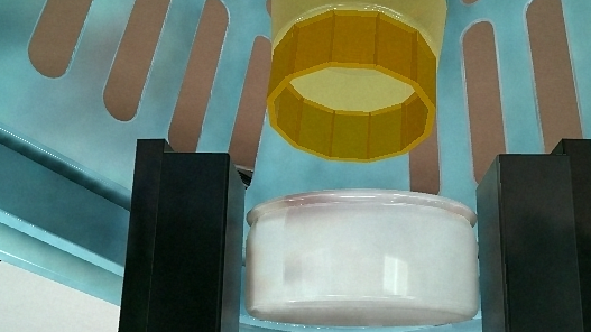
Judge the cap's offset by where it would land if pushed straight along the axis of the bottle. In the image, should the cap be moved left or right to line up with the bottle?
Left

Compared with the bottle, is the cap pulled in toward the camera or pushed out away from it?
Pulled in

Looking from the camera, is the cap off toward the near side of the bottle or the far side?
Near side

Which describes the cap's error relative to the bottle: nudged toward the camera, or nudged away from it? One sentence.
It's nudged toward the camera.

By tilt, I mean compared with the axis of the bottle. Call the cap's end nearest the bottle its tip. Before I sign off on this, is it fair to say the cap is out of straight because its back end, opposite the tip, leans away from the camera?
Yes

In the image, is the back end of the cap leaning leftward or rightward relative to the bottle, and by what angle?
Rightward, 4°
